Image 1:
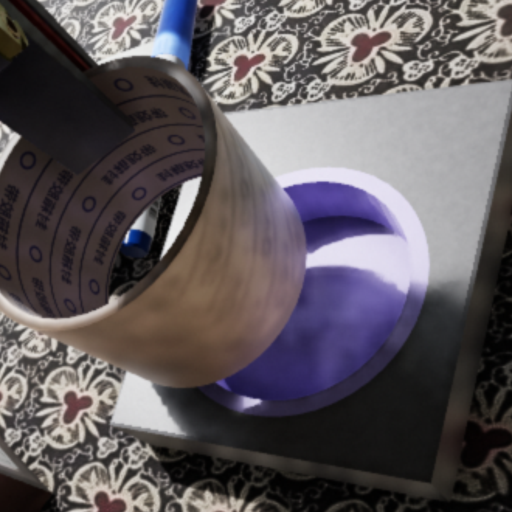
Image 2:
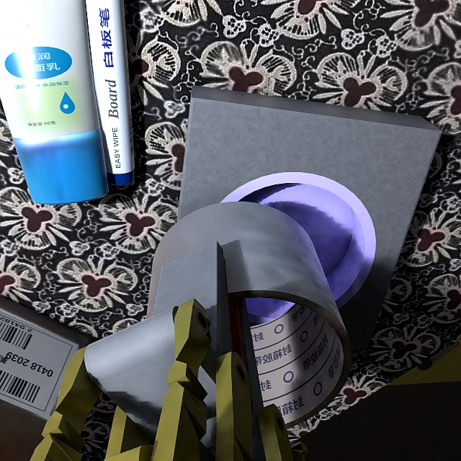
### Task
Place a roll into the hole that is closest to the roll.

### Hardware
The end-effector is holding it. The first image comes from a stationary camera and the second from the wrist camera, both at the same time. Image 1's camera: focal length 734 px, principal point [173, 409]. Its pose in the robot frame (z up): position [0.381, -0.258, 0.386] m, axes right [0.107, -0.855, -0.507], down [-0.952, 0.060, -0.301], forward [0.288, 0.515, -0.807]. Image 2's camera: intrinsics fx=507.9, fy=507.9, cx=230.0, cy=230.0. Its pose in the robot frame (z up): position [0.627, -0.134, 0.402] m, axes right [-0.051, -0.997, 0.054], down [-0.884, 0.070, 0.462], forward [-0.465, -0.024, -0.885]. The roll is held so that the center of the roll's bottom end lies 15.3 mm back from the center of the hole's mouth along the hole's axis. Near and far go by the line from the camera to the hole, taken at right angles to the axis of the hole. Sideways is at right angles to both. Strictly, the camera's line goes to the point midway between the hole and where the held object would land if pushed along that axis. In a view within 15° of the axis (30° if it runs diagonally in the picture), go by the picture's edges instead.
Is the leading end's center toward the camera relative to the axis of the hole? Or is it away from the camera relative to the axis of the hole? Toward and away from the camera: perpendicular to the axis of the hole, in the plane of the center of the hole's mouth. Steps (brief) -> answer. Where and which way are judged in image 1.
Image 1: leading end at [196, 274], hole at [288, 287]
Image 2: leading end at [235, 272], hole at [286, 255]
Let g be the gap along the axis, d the offset away from image 1's camera, and s the offset to the right in image 1
s ≈ -18.7 mm
In image 1 it looks 23.8 mm out along the axis: 0.58 g + 0.81 d + 0.05 s = 23.8
In image 2 it looks 0.8 mm out along the axis: 0.53 g - 0.75 d - 0.4 s = 0.8
Solving: g = 15.2 mm, d = 19.7 mm
So: away
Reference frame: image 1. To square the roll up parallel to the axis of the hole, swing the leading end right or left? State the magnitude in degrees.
3 deg left
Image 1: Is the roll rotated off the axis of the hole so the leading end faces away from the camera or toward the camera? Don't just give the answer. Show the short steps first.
Leading end at [196, 274]
50 mm back along its center line: [109, 209]
If it were straight, that would be at [110, 194]
The difference has a component of 8.7 px toward the camera
At about 2.41 px/mm, that's 8.7 / 2.41 = 3.6 mm
Its tail end leans asin(3.6 / 50) = 4° that way, so its leading end points away from the camera
So: away
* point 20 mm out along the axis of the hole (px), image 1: [263, 259]
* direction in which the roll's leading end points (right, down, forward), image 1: [0.51, 0.21, 0.83]
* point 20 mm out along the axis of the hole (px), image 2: [293, 277]
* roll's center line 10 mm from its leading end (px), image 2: [237, 285]
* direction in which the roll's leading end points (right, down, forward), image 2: [-0.06, -0.54, 0.84]
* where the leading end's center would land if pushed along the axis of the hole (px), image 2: [233, 256]
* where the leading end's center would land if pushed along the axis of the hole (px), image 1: [217, 294]
